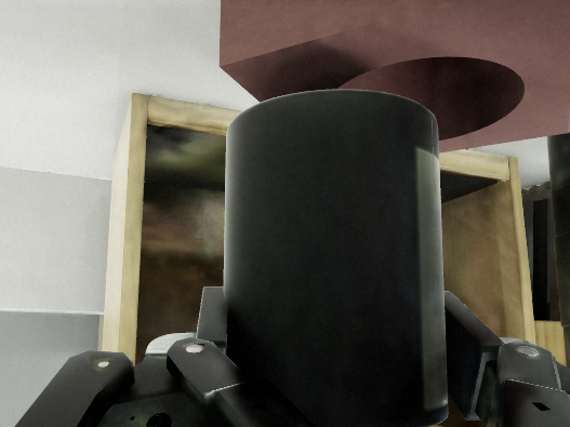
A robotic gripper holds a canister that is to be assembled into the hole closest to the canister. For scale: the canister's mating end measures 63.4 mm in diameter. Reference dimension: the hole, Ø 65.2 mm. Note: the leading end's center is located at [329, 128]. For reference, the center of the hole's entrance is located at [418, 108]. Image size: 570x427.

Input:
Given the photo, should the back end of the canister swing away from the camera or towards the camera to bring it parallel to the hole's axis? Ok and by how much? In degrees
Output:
4° towards
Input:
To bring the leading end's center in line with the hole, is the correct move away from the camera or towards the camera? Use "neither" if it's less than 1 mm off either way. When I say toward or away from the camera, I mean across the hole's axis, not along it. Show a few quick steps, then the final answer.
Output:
Leading end at [329, 128], hole at [418, 108]
Gap along the axis ≈ 15.1 mm
Pushed straight in, it lands at [328, 82]
Its miss has a component of 34.6 px towards the camera
Scale that way ≈ 1.41 px/mm
Offset = 34.6 / 1.41 = 24.5 mm
So: away
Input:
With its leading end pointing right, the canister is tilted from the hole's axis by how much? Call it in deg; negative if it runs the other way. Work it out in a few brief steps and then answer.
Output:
Leading end at [329, 128]
50 mm back along its center line: [330, 292]
If it were straight, that would be at [331, 291]
The difference has a component of 2.0 px left
At about 3.44 px/mm, that's 2.0 / 3.44 = 0.6 mm
Its back end leans asin(0.6 / 50) = 1° that way, so its leading end points right
So: 1
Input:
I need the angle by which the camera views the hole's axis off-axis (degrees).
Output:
65
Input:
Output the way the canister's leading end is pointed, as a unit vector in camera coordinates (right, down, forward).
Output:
[0.01, -1.00, 0.09]
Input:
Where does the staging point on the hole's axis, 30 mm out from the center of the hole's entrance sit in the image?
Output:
[421, 193]
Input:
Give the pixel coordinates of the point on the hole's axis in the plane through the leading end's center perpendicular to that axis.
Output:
[420, 150]
